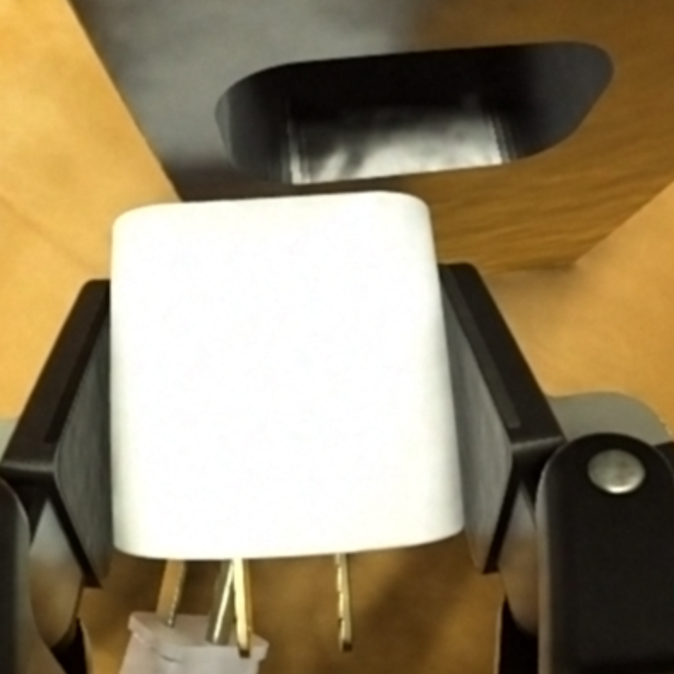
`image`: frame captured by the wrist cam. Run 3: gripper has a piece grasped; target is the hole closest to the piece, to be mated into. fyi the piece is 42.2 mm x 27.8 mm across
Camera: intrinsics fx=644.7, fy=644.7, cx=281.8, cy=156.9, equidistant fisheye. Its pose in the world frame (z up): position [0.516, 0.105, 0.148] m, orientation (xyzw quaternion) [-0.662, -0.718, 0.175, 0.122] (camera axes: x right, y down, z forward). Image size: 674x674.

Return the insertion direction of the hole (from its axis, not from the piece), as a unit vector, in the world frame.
[-0.99, -0.17, 0.00]

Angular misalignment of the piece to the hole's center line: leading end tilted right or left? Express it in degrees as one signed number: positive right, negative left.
1

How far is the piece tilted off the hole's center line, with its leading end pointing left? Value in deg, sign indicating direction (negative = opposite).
-1

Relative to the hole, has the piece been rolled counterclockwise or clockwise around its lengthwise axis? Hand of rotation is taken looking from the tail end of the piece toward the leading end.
Clockwise

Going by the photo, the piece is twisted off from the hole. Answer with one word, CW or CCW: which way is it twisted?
CW

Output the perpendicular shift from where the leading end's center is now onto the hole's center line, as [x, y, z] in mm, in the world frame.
[-3.1, 18.0, 22.2]

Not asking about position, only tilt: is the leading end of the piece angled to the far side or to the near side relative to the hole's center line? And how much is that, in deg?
Far side, 1 degree

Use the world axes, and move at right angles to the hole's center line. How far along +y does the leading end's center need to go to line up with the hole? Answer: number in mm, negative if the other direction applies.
18.0

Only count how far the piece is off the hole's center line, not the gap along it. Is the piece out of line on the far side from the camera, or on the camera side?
On the far side from the camera, 21.0 mm.

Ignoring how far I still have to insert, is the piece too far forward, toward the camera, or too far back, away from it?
It's too far back.

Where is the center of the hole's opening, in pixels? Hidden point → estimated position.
[417, 122]

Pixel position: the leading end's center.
[271, 233]

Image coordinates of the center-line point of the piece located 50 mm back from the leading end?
[293, 599]

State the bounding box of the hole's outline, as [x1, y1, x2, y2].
[215, 41, 614, 183]

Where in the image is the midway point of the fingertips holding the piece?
[279, 325]

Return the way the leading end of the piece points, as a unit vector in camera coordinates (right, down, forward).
[-0.06, -0.90, 0.43]

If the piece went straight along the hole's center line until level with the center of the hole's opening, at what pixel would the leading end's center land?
[269, 206]
